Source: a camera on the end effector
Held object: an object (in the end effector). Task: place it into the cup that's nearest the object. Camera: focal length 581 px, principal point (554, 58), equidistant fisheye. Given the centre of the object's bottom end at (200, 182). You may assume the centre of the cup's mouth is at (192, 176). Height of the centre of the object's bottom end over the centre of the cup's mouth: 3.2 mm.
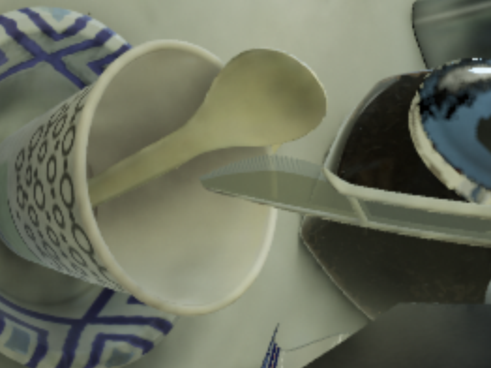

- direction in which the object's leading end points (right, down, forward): [-0.94, 0.00, 0.35]
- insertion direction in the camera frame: [-0.96, 0.20, 0.19]
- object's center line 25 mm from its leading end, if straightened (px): (255, 174)
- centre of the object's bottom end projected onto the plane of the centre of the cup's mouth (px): (194, 182)

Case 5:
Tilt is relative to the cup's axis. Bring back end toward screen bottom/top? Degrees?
Toward screen top, 12°

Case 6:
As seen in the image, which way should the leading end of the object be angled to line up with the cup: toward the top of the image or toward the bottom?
bottom

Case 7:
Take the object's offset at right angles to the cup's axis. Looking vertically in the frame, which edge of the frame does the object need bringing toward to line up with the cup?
The top edge

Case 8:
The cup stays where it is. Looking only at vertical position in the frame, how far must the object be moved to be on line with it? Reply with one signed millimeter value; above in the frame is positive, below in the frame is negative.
+2 mm

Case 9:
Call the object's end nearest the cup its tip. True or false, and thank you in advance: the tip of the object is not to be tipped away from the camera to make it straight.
True
